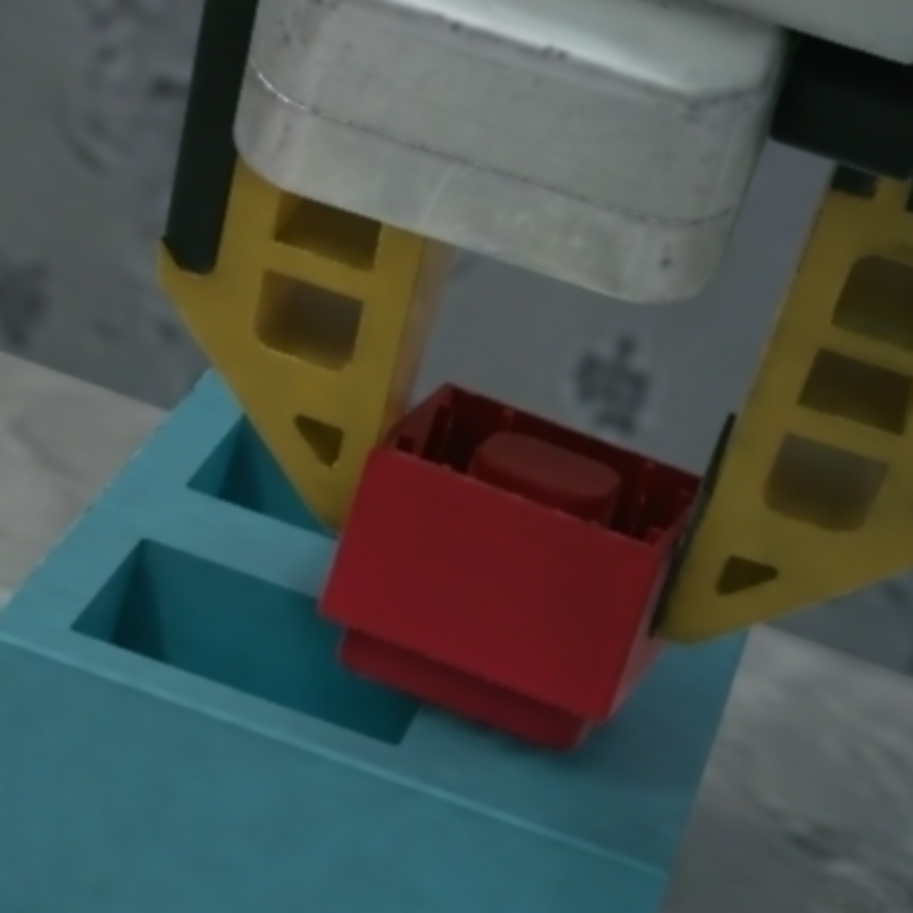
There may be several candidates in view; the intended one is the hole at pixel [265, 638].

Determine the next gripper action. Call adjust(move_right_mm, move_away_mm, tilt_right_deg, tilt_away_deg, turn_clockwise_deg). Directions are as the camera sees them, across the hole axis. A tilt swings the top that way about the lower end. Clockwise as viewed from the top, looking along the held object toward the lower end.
adjust(-22.4, -5.2, 0, 0, -6)

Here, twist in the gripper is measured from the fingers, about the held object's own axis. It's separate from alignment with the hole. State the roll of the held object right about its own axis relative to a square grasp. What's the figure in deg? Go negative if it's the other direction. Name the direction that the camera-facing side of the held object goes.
-6

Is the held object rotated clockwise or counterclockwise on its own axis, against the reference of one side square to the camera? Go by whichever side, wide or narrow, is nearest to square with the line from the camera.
Clockwise

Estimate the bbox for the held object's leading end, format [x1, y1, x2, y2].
[328, 601, 624, 758]

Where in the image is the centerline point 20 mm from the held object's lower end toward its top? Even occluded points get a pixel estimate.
(537, 503)

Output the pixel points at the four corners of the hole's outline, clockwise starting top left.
(142, 536), (452, 646), (398, 747), (67, 629)

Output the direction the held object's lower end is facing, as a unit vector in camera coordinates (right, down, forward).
[-0.27, 0.90, 0.33]

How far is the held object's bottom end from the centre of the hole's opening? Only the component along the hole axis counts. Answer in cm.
0.15 cm

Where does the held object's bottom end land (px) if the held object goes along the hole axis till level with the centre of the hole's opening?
(474, 689)

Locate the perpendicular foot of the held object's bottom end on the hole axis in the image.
(269, 625)
